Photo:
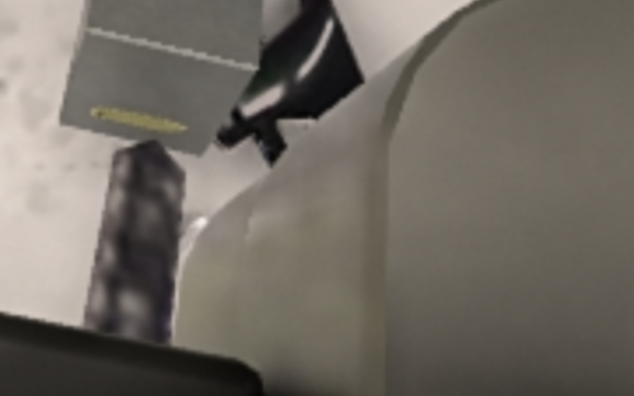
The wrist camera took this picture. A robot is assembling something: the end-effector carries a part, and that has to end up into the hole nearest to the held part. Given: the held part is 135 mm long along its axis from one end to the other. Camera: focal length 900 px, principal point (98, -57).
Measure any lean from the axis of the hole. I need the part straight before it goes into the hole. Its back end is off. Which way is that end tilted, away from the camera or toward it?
Away from the camera.
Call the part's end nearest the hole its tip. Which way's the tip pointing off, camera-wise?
Toward the camera.
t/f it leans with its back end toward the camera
false
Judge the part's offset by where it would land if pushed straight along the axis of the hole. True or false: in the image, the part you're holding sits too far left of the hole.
False
